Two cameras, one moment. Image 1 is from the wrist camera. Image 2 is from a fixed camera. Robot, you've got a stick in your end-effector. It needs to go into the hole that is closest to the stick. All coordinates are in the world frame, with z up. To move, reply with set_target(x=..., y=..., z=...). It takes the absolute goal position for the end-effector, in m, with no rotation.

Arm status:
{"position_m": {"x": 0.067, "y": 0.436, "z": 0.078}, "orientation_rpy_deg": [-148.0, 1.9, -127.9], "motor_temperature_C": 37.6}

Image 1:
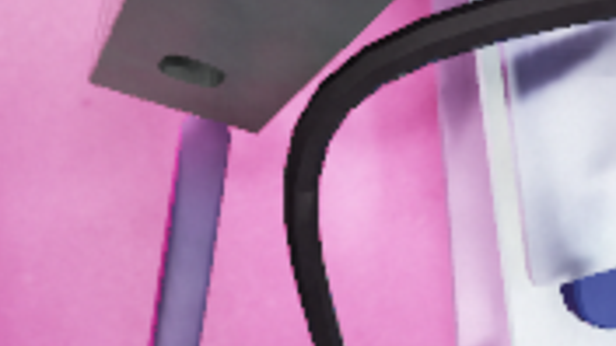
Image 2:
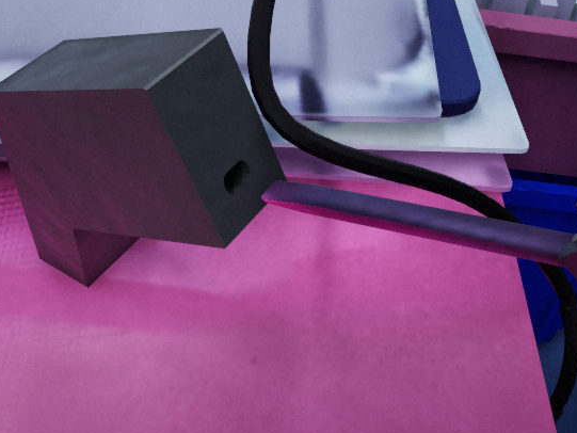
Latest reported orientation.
[-148.0, 1.9, -127.9]
